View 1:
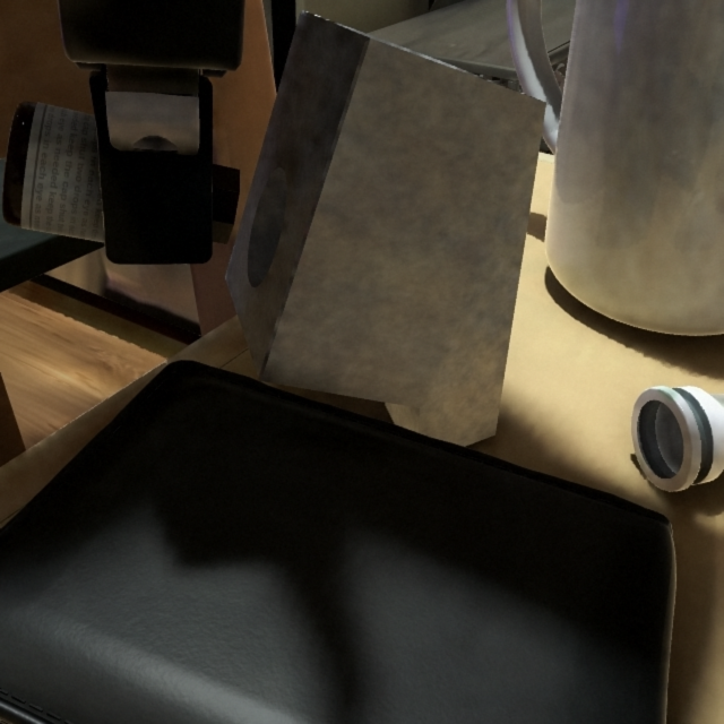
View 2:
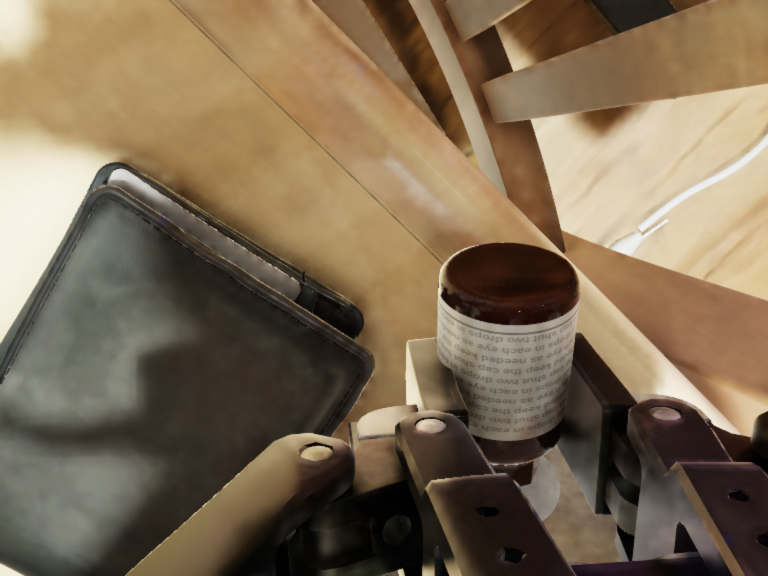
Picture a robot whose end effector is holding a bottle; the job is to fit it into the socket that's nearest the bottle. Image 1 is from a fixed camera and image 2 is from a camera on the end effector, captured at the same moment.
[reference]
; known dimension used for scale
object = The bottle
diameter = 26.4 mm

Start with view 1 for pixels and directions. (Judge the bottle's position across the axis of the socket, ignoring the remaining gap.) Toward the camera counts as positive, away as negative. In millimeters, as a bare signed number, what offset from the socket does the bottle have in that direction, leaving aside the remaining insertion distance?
2
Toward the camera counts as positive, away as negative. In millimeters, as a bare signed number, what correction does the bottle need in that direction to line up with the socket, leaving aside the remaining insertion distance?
-2
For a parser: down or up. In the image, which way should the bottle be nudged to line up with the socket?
down
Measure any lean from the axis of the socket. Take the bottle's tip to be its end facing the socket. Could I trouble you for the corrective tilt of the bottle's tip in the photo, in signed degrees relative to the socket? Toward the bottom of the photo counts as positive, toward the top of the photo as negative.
+3°
